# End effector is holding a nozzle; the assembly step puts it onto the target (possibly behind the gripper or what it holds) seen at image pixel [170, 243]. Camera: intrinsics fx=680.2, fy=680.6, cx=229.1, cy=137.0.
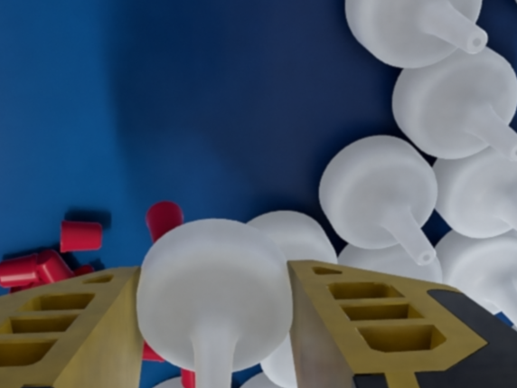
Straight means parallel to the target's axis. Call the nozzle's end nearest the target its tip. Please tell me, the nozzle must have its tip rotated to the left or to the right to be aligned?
To the left.
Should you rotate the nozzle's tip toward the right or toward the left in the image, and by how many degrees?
Toward the left, 11.0°
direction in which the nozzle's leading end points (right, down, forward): [0.00, -0.44, 0.90]
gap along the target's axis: 6.1 mm
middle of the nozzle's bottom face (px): (215, 281)
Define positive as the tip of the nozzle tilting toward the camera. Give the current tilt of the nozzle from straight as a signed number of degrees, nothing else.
-3.4
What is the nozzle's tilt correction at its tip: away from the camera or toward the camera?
The tip needs 3.4° toward the camera.
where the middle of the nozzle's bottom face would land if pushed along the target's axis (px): (210, 264)
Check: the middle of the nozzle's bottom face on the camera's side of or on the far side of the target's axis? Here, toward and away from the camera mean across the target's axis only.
far side
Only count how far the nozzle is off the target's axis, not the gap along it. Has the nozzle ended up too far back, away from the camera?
Yes
